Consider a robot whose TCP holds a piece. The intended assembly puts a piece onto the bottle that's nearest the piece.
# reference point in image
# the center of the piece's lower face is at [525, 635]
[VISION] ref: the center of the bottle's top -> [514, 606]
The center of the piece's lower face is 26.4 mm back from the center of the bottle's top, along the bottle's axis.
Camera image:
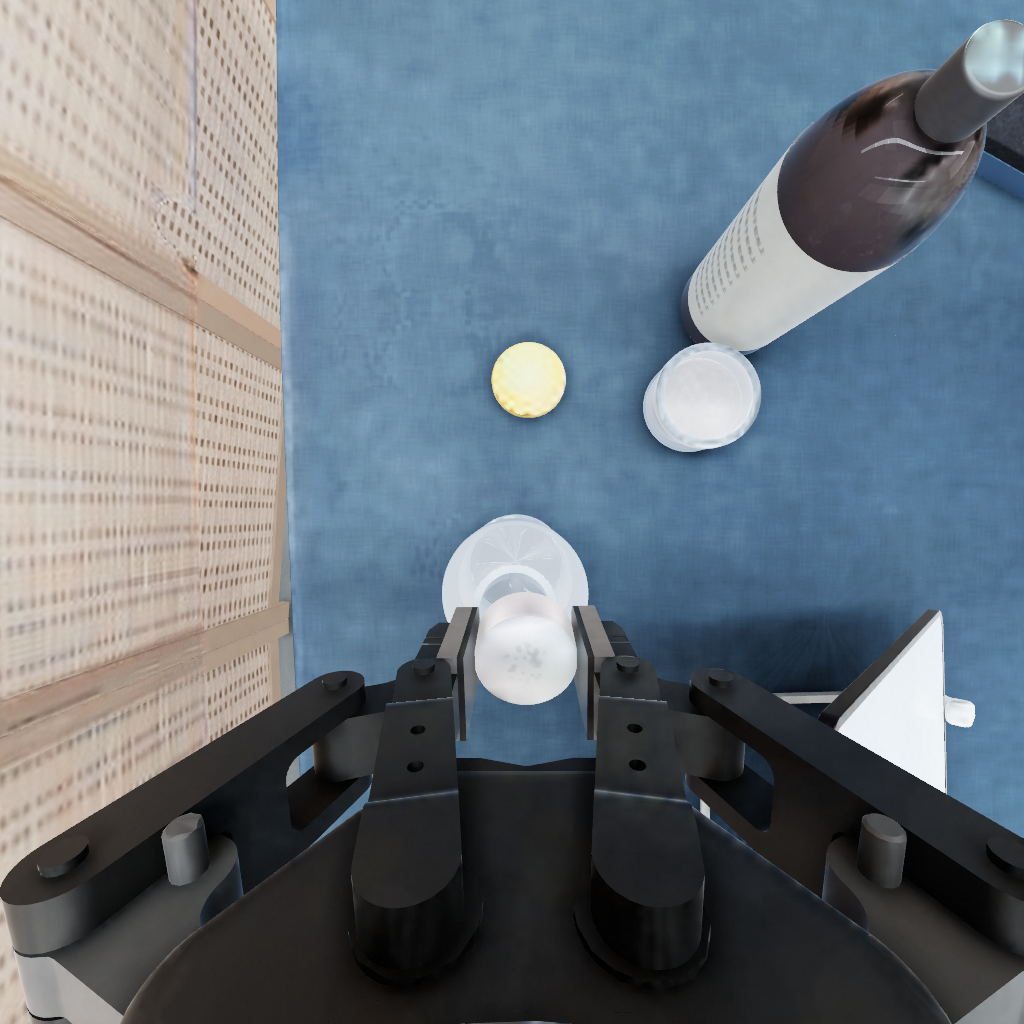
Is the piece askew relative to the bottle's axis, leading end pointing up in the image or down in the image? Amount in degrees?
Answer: up, 15°

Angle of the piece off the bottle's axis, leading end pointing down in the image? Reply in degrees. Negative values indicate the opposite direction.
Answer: -15

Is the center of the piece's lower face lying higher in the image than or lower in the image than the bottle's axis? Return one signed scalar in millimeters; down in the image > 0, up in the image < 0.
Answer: 3.4

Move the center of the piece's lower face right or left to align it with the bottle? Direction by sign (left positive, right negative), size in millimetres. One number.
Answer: 3.6

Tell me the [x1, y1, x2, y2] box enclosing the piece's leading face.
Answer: [477, 591, 572, 676]

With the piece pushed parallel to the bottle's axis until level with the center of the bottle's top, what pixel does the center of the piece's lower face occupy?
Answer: [524, 616]
